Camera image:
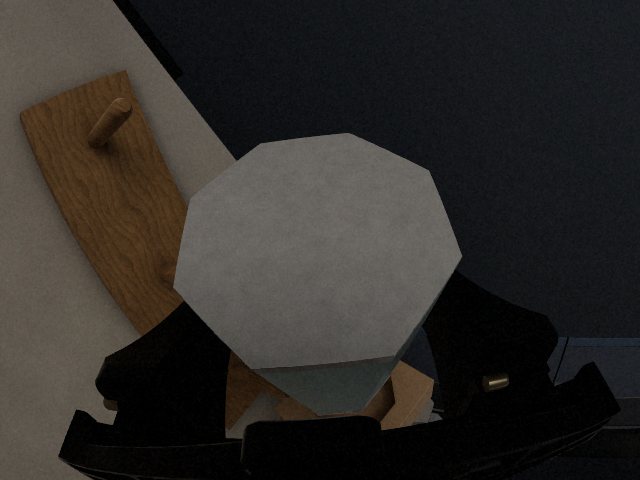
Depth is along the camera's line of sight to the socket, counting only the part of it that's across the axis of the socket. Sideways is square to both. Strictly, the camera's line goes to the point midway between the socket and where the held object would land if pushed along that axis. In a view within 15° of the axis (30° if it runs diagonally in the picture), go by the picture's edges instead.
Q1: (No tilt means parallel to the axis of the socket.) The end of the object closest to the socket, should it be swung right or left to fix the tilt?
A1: It should be swung right.

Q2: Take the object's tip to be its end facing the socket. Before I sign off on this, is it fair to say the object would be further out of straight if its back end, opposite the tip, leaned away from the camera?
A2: No
